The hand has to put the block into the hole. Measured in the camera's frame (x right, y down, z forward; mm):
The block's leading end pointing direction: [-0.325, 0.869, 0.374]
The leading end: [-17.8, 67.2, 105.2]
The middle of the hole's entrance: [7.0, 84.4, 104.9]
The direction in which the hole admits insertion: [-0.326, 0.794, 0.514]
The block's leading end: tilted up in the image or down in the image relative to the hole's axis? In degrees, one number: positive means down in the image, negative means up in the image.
9
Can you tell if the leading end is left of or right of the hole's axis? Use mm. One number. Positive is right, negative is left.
-28.1
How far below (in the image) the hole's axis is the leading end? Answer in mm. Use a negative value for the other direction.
-9.7
